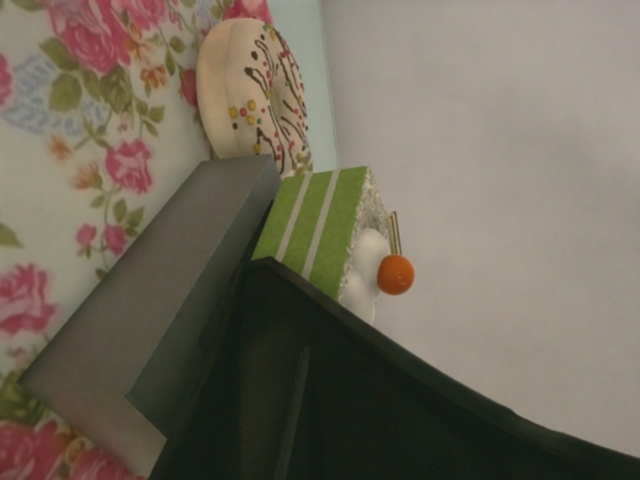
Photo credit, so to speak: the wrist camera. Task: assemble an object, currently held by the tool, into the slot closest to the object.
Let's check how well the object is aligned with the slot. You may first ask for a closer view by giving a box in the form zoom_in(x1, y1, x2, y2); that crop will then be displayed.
zoom_in(60, 90, 450, 480)
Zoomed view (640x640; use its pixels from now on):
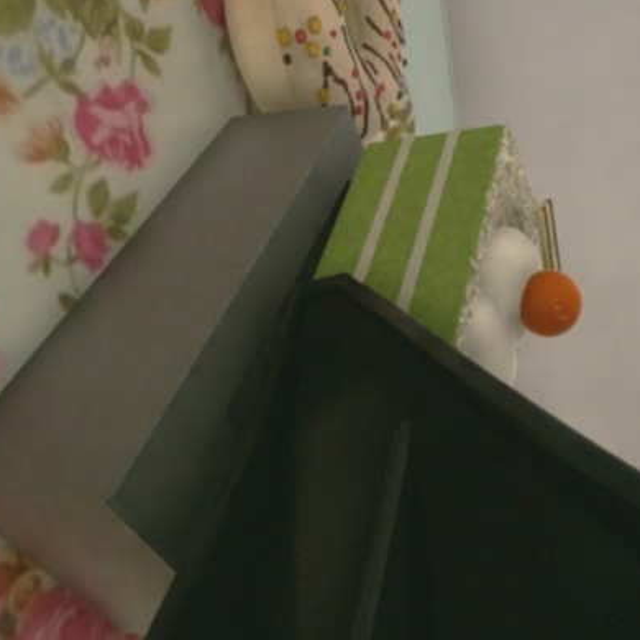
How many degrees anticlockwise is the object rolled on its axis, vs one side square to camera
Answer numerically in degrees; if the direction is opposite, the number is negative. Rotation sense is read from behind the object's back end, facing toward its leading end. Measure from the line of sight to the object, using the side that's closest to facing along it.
-35
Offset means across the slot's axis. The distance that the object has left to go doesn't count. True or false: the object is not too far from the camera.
True
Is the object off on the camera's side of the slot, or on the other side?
the camera's side
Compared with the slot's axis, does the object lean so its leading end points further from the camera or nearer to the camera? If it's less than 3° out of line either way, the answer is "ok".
further
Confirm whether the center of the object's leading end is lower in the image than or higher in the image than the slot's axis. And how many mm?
higher, 6 mm
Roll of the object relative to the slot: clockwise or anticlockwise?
anticlockwise
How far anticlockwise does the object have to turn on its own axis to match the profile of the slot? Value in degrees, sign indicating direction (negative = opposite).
-10
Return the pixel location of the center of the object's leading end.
(352, 298)
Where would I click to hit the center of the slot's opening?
(323, 328)
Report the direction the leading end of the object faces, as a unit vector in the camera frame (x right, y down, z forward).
[-0.91, 0.04, 0.41]
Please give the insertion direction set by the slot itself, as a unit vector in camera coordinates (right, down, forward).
[-0.95, 0.03, 0.33]
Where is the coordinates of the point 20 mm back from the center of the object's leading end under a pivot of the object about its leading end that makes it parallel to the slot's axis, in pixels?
(445, 297)
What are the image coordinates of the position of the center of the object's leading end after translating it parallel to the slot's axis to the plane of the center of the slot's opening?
(316, 298)
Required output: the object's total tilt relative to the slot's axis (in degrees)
6°
